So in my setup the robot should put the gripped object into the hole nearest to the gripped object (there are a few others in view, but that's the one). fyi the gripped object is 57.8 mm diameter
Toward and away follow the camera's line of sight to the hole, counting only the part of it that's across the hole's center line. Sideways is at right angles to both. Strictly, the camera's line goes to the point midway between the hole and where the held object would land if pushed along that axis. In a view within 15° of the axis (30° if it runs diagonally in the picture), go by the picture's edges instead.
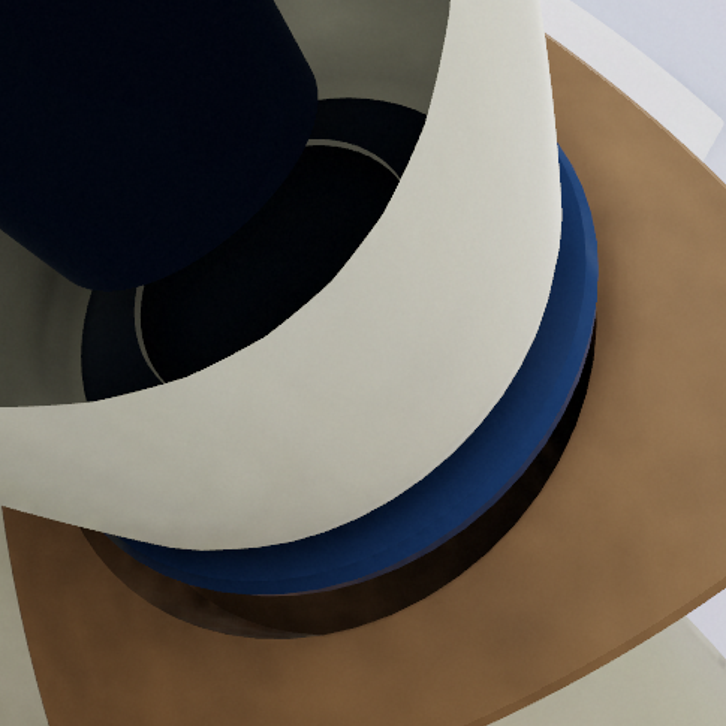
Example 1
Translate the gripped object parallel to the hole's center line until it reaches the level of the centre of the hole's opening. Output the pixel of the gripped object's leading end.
(295,297)
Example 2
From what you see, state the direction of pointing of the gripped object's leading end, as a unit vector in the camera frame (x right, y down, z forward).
[0.33, 0.38, 0.86]
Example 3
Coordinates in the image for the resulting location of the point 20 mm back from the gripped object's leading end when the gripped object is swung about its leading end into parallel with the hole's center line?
(167,149)
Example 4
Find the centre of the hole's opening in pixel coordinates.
(273,315)
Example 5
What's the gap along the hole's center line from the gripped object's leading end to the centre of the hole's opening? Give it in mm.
2.7 mm
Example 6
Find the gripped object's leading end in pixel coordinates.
(284,283)
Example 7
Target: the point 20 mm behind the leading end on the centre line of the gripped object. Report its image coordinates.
(168,148)
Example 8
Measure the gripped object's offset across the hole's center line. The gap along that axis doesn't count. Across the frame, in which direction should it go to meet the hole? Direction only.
left
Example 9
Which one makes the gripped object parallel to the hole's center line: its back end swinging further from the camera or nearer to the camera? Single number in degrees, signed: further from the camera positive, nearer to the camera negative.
0
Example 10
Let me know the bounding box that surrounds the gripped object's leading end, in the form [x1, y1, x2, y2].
[63, 79, 596, 596]
